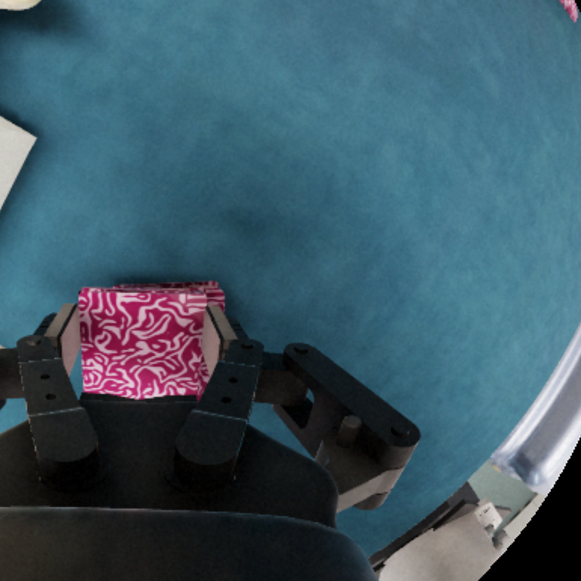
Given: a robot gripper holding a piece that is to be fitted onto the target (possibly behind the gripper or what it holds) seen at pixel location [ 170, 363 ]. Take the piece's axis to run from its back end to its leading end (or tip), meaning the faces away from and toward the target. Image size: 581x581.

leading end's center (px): [139, 367]
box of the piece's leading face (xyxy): [78, 285, 205, 428]
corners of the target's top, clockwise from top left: [112, 288], [225, 287], [219, 423], [124, 419]
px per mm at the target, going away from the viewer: 1.5
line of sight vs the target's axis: 32°
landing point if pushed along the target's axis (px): [145, 350]

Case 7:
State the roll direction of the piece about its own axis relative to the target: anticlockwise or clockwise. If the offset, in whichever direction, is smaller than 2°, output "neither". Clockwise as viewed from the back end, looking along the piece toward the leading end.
clockwise

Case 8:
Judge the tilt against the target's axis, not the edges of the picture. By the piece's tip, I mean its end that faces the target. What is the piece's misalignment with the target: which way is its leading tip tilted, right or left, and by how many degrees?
Left, 10 degrees

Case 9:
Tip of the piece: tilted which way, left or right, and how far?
10° to the left

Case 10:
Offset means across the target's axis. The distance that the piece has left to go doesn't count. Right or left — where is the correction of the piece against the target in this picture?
Right

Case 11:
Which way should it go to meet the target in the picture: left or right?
Right

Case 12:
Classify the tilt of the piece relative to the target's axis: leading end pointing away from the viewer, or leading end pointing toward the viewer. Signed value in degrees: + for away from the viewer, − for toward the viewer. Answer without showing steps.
-1

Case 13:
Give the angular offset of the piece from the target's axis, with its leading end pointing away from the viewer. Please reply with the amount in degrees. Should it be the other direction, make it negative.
-1

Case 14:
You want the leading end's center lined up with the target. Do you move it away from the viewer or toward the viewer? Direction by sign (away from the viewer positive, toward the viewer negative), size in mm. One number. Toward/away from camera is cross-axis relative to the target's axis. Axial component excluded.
4

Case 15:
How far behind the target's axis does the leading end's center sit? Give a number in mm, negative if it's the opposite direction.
-4
